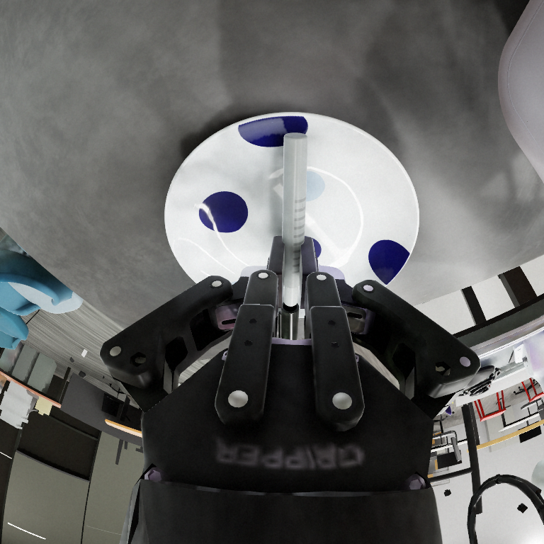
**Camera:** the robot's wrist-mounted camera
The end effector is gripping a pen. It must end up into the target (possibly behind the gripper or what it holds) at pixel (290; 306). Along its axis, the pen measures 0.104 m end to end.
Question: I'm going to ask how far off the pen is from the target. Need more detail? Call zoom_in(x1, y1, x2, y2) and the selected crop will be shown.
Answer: zoom_in(250, 240, 350, 340)
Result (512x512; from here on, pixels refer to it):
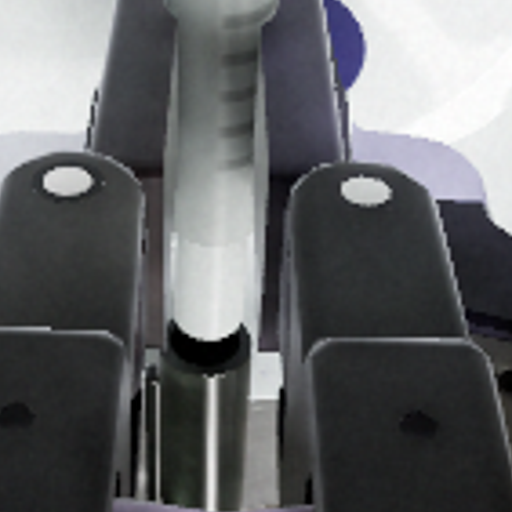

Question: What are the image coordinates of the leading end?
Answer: (208, 313)

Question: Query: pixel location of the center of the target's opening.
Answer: (205, 341)

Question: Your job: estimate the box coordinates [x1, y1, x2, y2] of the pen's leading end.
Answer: [174, 288, 242, 339]

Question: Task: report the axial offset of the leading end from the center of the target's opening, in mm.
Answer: 5.0 mm

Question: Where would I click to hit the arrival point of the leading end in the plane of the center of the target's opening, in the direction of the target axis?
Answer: (207, 341)

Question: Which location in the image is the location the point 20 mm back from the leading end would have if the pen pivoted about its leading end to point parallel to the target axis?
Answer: (213, 189)

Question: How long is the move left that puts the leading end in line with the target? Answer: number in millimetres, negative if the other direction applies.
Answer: 0.3

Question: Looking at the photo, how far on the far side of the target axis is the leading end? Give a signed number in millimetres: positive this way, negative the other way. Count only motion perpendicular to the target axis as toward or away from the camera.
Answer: -0.1

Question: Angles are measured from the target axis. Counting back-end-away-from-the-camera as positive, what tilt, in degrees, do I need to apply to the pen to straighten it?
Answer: 5.4 degrees

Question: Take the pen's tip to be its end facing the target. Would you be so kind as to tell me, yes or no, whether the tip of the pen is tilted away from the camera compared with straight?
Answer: Yes
